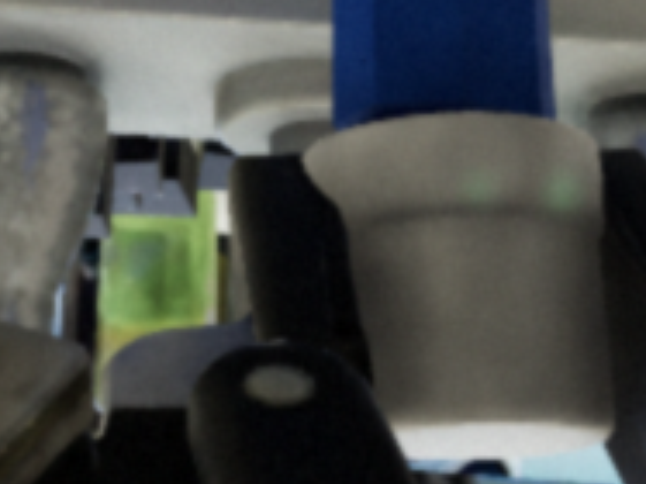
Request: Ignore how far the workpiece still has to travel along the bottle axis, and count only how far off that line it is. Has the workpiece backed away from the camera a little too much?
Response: No
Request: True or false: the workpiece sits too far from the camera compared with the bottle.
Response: False
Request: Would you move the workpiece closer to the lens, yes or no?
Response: No
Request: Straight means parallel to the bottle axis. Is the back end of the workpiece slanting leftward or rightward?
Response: It slants rightward.
